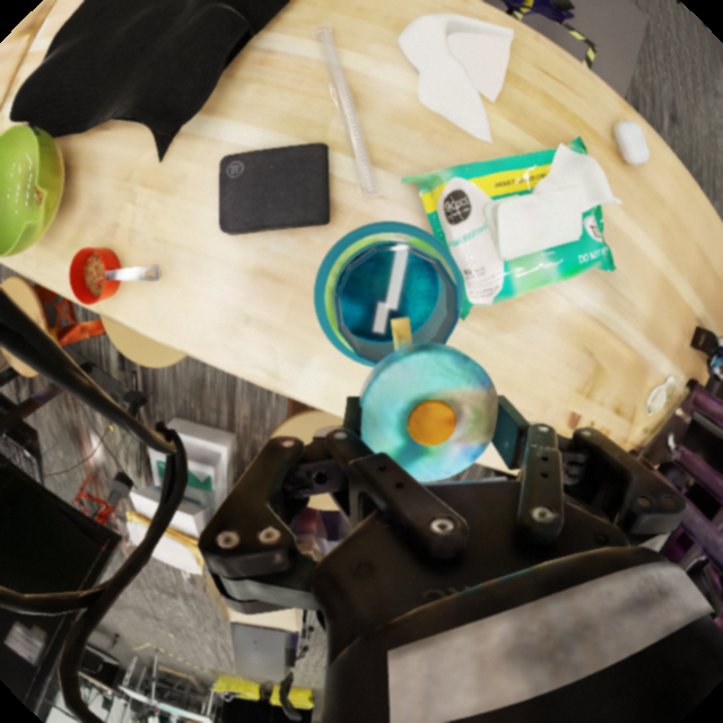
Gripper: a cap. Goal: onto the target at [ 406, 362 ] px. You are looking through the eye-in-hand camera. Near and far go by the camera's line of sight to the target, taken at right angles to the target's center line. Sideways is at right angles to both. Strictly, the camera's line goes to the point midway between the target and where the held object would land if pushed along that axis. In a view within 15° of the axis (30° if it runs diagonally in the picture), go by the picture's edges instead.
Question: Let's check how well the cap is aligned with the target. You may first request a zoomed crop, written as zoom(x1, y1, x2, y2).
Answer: zoom(250, 250, 530, 530)
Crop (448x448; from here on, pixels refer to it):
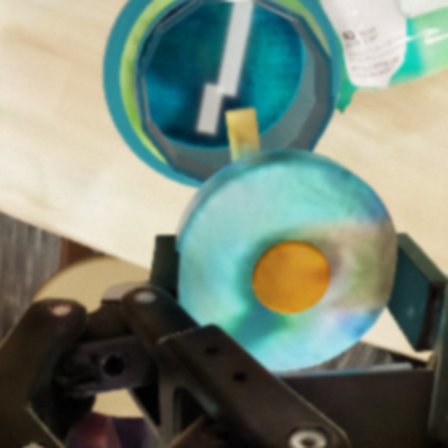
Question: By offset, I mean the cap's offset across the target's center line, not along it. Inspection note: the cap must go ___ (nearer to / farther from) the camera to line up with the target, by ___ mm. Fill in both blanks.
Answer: Nearer to, 25 mm
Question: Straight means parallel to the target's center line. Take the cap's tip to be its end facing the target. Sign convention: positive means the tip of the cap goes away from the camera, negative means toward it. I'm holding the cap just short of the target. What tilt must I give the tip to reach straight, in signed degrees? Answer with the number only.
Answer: -7
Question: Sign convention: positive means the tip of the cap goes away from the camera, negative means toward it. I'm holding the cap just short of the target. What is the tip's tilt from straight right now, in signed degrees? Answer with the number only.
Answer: 7
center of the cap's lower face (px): [281, 255]
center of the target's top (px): [250, 181]
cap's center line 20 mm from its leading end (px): [293, 279]
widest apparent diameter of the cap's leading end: 214 px
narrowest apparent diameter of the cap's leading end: 196 px
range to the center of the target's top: 16.5 cm
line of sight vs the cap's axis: 23°
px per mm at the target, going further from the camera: 3.0
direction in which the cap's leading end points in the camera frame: [0.01, -0.21, 0.98]
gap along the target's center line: 0.006 m
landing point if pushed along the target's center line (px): [277, 246]
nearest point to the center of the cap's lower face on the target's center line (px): [253, 188]
